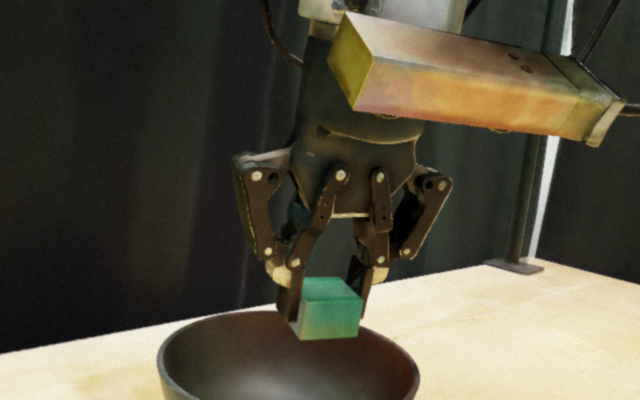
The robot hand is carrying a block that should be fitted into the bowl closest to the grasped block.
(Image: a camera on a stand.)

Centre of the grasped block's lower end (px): [318, 325]
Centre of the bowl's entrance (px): [290, 355]
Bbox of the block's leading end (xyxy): [280, 311, 357, 341]
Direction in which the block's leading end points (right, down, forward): [-0.15, 0.96, 0.23]
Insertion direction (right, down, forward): [-0.10, 0.99, 0.13]
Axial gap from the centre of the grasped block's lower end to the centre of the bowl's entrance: 22.3 mm
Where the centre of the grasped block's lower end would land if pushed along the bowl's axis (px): [314, 358]
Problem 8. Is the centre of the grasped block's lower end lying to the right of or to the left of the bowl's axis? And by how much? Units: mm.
Right, 15.9 mm
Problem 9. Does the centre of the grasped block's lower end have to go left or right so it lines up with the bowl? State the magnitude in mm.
Left, 15.9 mm
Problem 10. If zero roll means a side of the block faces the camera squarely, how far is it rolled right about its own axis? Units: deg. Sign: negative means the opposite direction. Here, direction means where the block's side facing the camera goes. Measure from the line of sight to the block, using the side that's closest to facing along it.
27
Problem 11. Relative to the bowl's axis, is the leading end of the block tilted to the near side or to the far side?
Far side
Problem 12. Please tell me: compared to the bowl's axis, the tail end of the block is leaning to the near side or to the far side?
Near side
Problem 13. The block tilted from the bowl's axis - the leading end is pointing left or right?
Left
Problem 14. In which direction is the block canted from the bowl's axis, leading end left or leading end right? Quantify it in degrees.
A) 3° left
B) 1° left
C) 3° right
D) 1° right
A
